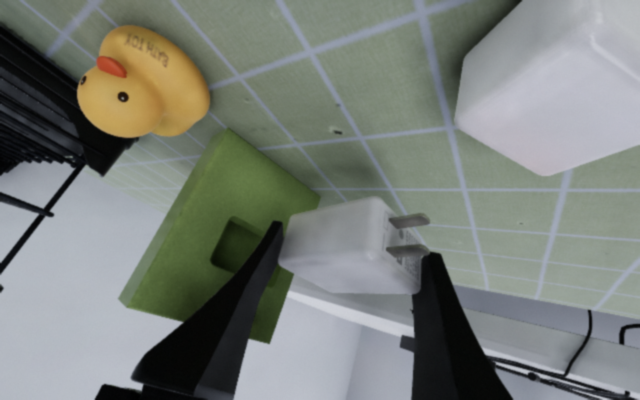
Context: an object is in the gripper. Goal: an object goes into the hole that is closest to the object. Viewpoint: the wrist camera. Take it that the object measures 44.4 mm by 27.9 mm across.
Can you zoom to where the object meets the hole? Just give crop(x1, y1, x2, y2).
crop(120, 30, 490, 400)
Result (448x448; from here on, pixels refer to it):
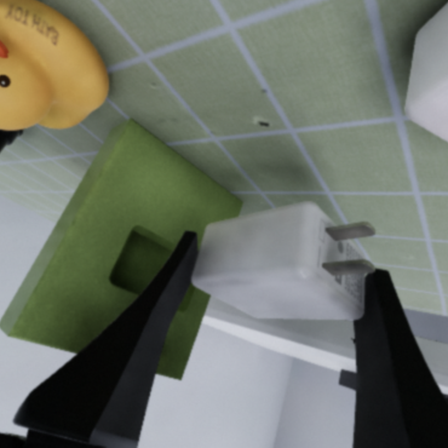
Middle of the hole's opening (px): (161, 270)
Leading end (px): (230, 272)
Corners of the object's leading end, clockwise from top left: (204, 223), (263, 264), (253, 317), (186, 283)
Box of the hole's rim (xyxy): [106, 222, 205, 314]
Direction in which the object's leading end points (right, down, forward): [-0.75, 0.19, 0.63]
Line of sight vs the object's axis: 47°
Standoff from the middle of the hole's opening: 36.1 mm
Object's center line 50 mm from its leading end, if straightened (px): (328, 281)
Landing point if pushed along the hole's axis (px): (184, 268)

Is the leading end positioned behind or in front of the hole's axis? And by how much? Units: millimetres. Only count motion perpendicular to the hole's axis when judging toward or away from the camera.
Behind, 13.1 mm

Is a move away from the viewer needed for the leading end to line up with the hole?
No

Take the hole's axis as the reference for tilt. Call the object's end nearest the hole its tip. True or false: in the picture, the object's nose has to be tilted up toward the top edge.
True

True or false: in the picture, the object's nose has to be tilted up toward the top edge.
True

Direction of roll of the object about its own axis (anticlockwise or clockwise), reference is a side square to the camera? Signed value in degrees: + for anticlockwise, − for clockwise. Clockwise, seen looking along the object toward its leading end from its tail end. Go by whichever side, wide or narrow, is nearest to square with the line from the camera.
-26

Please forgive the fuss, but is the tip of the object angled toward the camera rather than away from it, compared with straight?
Yes

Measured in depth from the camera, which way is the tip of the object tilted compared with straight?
Toward the camera
